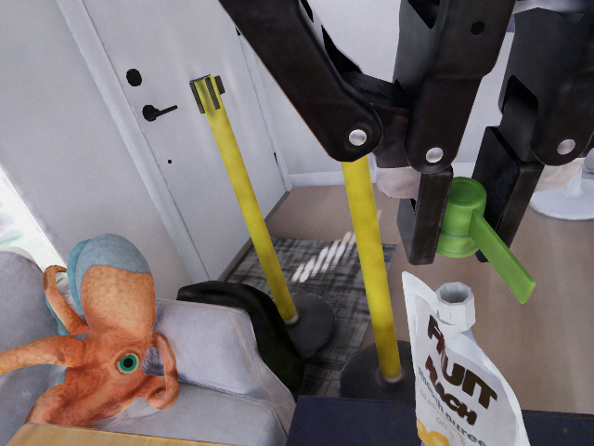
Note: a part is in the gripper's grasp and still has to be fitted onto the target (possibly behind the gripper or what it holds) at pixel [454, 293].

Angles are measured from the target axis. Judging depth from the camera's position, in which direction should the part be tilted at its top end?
Away from the camera's position
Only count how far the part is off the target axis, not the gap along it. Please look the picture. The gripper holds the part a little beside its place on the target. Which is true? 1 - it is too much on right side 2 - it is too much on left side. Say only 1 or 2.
1
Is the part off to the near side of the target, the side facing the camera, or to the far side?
far
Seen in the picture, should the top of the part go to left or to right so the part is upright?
left
